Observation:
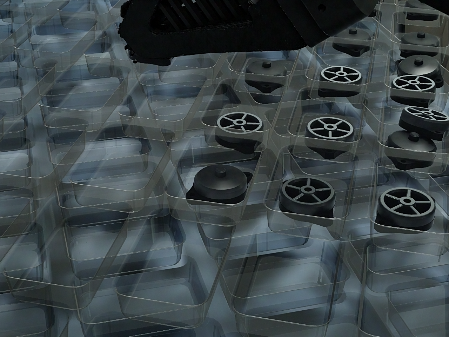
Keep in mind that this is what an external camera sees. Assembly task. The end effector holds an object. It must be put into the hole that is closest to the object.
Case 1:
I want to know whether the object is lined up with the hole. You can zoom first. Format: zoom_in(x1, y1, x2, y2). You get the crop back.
zoom_in(50, 30, 230, 210)
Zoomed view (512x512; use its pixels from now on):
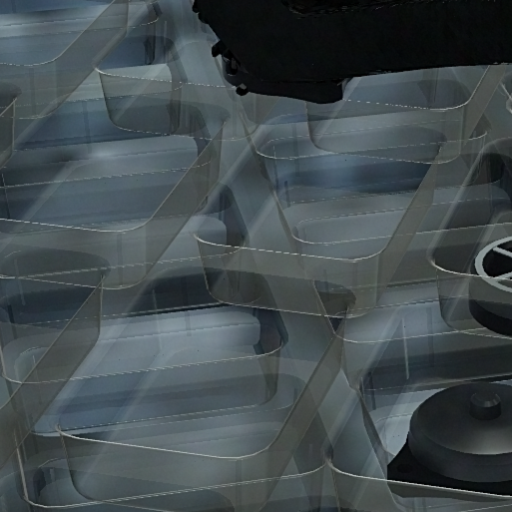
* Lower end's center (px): [290, 69]
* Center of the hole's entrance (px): [322, 182]
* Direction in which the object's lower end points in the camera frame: [-0.01, 0.86, 0.51]
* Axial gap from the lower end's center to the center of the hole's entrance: 13 mm
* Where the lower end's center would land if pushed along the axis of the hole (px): [292, 154]
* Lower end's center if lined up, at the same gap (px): [320, 95]

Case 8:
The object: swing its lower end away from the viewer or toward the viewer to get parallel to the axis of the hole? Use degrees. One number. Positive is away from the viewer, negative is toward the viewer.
0

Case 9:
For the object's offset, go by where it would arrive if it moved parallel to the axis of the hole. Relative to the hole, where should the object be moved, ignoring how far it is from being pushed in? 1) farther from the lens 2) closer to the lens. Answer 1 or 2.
2
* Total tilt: 0 degrees
